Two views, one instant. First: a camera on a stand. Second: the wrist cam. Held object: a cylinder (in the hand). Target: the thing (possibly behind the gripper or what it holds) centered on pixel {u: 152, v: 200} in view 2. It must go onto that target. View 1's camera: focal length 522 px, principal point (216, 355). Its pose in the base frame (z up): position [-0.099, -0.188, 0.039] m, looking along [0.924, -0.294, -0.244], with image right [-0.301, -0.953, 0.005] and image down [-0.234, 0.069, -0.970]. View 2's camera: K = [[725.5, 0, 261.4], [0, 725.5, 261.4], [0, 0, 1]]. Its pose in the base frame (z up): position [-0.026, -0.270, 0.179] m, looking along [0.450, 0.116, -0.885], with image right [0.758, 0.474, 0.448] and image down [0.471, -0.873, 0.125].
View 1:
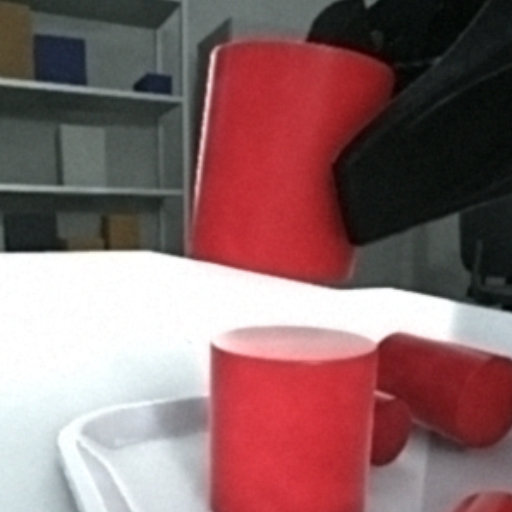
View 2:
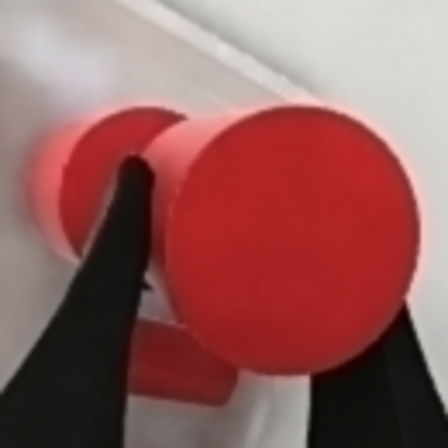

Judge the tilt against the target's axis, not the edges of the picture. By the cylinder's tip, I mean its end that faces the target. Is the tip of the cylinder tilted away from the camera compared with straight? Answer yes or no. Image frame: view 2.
yes
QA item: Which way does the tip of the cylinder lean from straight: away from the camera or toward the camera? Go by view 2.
The tip leans 8° away from the camera.
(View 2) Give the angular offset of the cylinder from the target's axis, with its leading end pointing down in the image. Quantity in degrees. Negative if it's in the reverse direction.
-3
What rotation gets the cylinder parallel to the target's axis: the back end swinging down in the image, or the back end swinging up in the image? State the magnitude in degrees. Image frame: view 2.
3° up
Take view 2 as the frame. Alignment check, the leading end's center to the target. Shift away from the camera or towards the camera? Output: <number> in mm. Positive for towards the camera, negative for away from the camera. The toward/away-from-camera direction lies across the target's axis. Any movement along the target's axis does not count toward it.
10
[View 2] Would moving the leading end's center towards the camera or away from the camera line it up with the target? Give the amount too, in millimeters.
10 mm towards
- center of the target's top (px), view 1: (292, 339)
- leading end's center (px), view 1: (269, 263)
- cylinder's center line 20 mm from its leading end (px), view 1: (281, 188)
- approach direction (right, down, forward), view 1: [-0.01, 0.97, 0.24]
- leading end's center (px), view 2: (222, 214)
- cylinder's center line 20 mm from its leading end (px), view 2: (248, 224)
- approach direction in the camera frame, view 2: [-0.45, -0.13, 0.89]
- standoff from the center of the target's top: 20 mm
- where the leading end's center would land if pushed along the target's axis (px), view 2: (190, 209)
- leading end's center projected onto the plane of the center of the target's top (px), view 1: (267, 333)
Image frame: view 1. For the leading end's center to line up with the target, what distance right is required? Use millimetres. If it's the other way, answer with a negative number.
7
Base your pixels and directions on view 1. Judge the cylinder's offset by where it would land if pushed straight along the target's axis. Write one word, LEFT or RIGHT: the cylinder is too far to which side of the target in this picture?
LEFT
